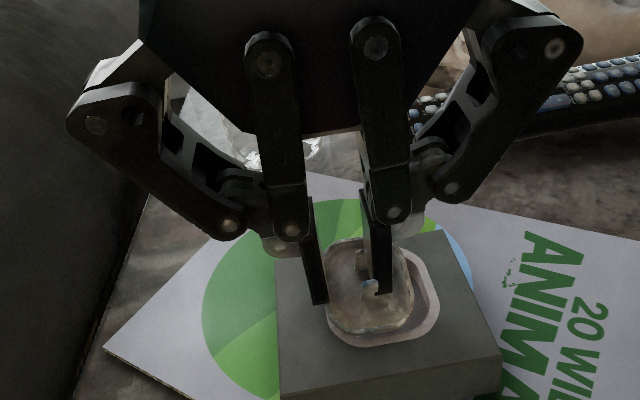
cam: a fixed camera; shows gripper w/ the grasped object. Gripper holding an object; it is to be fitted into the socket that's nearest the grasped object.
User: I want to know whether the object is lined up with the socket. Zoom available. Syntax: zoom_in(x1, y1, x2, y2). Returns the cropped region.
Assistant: zoom_in(250, 170, 480, 400)
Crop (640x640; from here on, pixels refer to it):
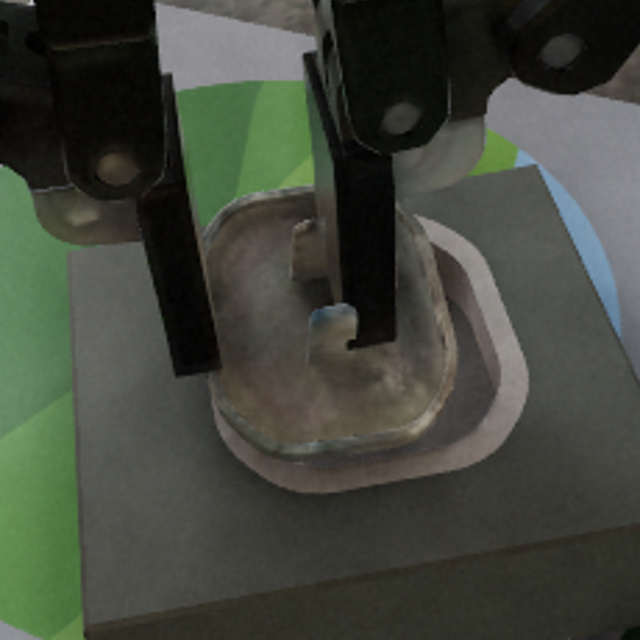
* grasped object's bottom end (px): (321, 319)
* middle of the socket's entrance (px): (356, 339)
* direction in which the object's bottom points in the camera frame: [0.05, 0.55, 0.83]
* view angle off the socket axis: 42°
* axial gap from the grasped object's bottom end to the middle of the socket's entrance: 7.0 mm
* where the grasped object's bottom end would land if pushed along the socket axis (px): (326, 353)
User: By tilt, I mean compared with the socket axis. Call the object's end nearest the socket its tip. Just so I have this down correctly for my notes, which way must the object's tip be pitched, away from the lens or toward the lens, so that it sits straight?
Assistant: Toward
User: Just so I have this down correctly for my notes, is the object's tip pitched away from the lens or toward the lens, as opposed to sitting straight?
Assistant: Away
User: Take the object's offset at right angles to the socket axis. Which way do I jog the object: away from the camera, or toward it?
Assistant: away
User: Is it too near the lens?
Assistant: Yes
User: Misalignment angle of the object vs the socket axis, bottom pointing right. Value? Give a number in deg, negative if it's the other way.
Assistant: -5
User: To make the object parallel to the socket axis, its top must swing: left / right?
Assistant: left
